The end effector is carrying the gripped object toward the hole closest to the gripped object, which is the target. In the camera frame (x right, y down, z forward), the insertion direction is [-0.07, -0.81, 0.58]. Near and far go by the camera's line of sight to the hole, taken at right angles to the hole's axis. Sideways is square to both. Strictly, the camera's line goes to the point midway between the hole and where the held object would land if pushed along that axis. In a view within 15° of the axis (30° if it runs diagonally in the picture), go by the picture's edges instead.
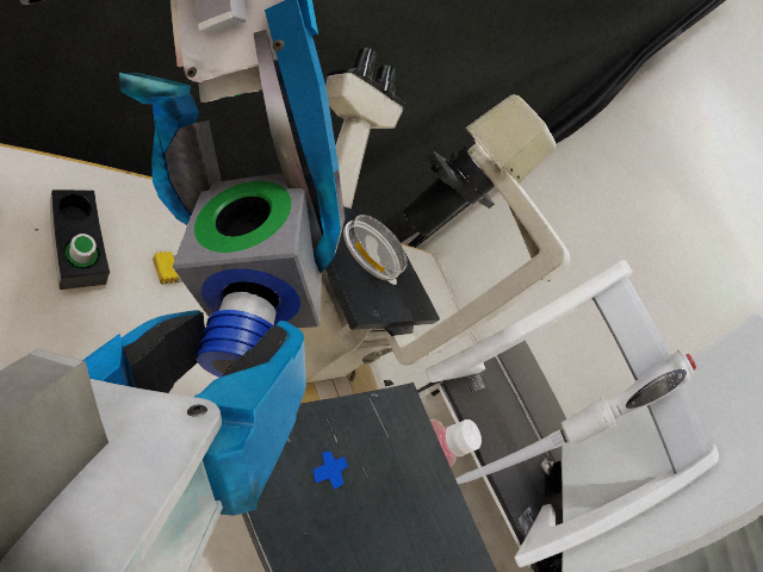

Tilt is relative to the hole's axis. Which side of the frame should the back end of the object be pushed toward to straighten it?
Right
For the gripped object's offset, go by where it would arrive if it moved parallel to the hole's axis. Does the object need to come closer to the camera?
Yes.
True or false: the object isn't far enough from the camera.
False
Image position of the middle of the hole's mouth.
[250, 300]
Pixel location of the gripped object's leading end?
[249, 307]
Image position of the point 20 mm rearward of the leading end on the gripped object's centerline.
[241, 337]
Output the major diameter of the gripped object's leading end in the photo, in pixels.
55
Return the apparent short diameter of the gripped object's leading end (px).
28
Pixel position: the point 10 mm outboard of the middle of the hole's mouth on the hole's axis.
[247, 315]
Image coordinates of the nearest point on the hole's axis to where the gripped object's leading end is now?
[249, 303]
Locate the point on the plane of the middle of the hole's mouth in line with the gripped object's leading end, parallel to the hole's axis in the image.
[249, 304]
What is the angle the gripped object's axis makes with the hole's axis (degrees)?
5
